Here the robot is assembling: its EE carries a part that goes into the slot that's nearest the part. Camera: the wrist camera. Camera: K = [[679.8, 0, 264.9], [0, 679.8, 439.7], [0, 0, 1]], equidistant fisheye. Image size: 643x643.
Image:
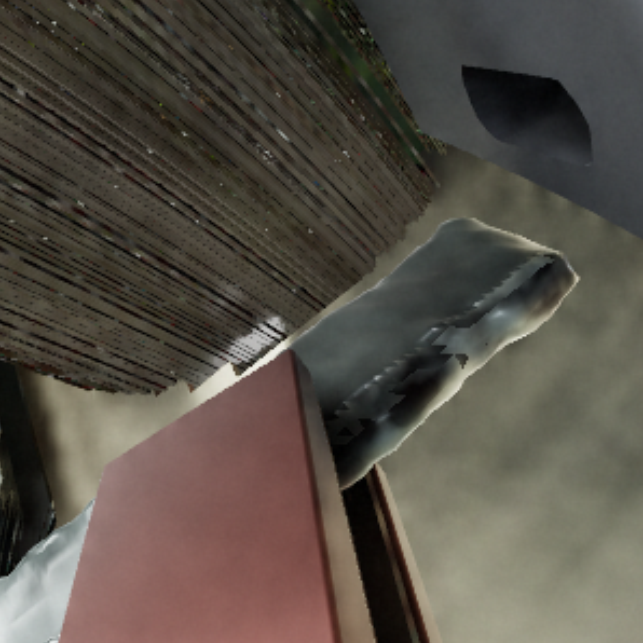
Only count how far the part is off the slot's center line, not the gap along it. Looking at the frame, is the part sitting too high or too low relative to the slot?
Too low

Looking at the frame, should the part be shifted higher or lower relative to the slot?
Higher

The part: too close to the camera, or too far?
Too far

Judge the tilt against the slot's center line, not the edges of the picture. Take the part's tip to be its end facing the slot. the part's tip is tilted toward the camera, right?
no

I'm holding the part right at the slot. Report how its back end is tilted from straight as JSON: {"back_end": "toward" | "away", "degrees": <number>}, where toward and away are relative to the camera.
{"back_end": "toward", "degrees": 7}

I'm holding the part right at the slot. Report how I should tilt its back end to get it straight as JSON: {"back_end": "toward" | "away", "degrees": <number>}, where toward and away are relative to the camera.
{"back_end": "away", "degrees": 7}

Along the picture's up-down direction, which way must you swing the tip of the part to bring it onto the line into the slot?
Downward

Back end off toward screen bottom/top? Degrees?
Toward screen bottom, 7°
